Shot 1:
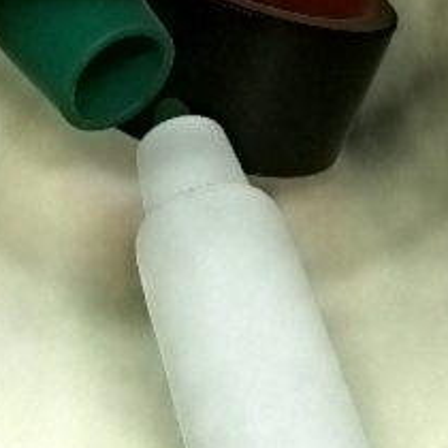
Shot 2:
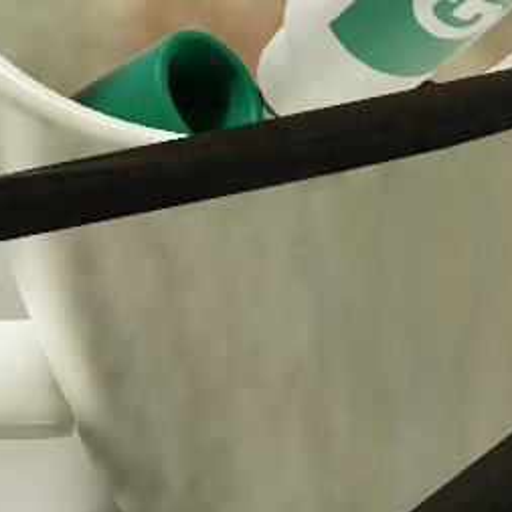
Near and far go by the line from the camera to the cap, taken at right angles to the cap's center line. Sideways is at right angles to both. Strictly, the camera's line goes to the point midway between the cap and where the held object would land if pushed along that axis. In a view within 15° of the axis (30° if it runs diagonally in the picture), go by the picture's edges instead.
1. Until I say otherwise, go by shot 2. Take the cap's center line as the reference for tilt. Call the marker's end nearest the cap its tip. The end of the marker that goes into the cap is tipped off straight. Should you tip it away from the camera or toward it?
toward
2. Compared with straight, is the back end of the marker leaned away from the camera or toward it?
Toward the camera
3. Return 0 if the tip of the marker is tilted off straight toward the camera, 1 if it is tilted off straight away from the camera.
1
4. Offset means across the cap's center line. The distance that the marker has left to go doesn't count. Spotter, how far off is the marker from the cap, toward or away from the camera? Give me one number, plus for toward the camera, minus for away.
-4.3 mm
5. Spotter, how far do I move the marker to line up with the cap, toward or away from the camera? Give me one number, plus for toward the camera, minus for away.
+4.3 mm
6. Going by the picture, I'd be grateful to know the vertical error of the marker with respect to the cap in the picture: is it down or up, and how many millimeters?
Down, 4.7 mm
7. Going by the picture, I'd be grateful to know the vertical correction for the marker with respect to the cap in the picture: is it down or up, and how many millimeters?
Up, 4.7 mm
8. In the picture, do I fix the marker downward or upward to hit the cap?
Fix it upward in the picture.
